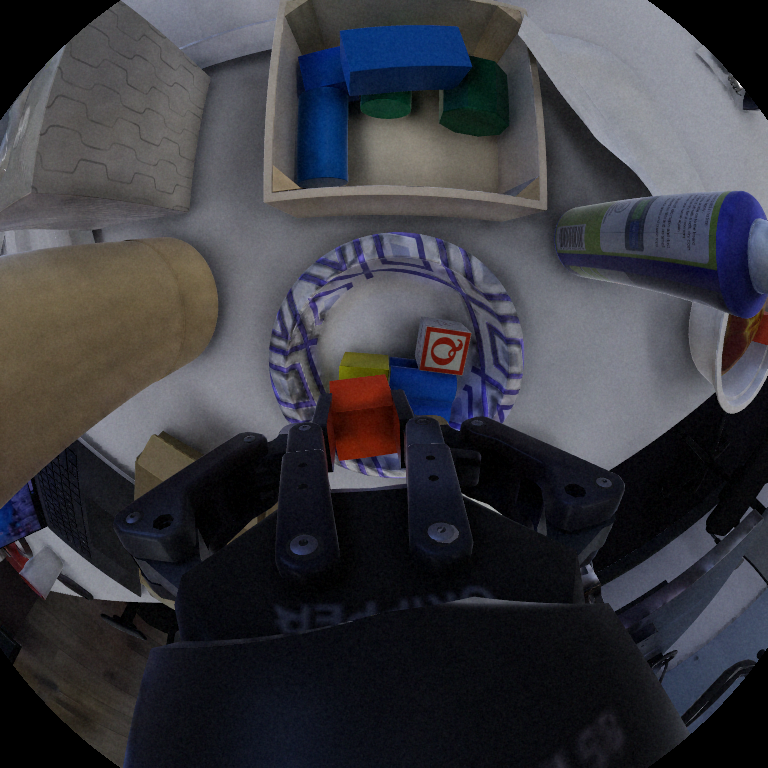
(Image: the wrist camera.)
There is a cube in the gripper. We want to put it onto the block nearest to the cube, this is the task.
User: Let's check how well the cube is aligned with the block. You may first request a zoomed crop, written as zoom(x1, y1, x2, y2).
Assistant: zoom(290, 330, 410, 450)
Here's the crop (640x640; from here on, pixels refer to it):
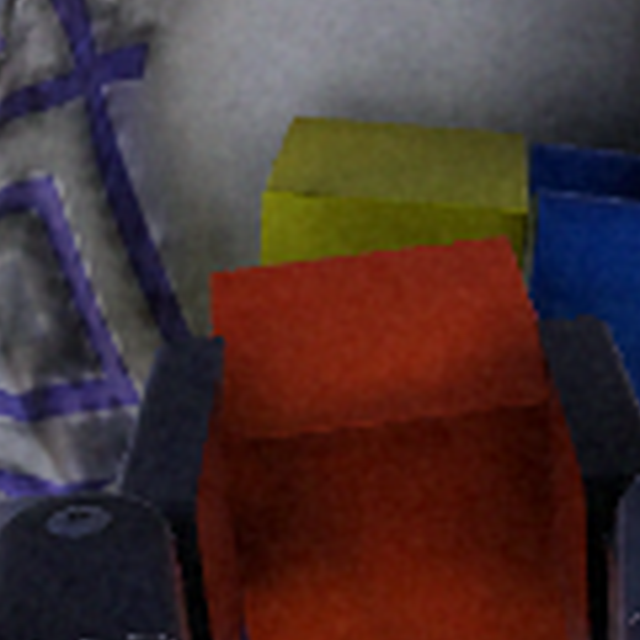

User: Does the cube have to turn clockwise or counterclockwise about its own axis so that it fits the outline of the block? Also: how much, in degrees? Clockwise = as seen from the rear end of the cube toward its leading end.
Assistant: clockwise, 8°

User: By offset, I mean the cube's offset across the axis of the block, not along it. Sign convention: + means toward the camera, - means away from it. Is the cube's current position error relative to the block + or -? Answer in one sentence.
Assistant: The error is +.

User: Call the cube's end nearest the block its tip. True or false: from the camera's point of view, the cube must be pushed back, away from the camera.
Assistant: True

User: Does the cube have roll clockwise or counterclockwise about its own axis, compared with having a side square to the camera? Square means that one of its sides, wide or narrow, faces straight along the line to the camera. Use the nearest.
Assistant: clockwise

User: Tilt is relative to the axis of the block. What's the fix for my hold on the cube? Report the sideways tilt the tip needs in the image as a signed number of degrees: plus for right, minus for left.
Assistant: 10°

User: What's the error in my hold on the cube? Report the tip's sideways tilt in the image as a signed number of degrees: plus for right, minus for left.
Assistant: -10°

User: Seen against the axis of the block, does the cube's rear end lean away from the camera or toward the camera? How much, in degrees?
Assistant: away, 6°
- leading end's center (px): [372, 378]
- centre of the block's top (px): [387, 323]
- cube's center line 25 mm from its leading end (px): [399, 532]
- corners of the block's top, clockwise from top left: [260, 189], [530, 210], [507, 449], [253, 430]
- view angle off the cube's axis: 33°
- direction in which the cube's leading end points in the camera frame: [-0.16, -0.49, 0.86]
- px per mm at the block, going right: 9.1
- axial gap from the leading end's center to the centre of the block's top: 19.7 mm
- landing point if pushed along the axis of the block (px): [383, 301]
